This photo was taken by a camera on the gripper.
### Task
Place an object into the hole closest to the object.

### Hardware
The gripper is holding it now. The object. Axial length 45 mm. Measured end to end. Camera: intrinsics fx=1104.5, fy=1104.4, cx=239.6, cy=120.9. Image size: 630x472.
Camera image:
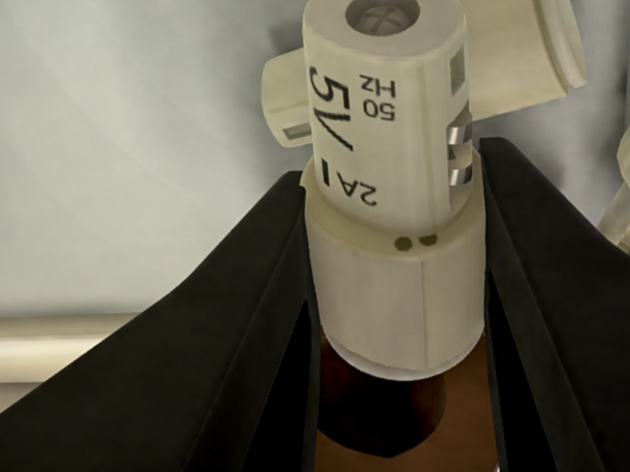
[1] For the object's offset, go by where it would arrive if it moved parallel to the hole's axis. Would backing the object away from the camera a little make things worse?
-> No
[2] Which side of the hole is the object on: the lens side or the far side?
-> the lens side
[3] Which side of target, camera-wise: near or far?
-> Near.
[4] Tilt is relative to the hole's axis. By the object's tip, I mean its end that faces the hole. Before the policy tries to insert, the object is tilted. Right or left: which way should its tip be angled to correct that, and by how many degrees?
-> Left, 7.5 degrees
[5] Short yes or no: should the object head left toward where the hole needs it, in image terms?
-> Yes
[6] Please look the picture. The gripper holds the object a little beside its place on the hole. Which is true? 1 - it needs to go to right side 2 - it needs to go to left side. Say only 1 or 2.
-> 2
